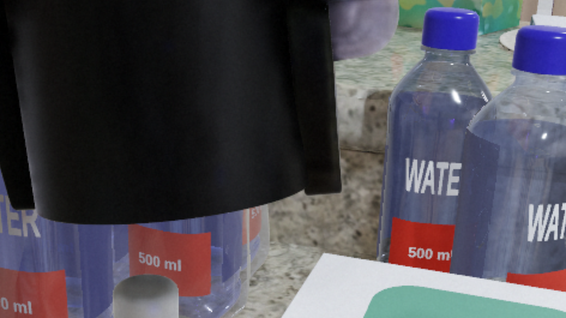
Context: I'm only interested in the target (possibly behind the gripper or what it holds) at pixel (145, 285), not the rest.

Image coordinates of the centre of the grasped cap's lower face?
(176,193)
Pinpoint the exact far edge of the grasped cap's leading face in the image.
(176,173)
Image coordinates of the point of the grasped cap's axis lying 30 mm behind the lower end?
(158,33)
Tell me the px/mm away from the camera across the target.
2.5
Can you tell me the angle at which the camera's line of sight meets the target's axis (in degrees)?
63 degrees
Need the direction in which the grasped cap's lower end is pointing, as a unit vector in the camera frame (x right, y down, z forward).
[0.08, 0.98, 0.20]
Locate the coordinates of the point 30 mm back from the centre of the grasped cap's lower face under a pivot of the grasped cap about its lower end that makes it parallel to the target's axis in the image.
(174,35)
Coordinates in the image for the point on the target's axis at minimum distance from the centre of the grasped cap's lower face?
(143,213)
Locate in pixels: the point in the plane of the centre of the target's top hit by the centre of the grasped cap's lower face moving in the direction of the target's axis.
(177,261)
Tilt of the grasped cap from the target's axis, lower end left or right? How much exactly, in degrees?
right, 6 degrees
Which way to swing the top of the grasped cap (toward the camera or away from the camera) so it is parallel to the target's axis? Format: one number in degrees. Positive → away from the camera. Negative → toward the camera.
-10
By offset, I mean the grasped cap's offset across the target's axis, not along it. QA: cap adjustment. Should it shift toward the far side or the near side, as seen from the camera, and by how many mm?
Near side, 10.0 mm
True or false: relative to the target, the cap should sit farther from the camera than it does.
False
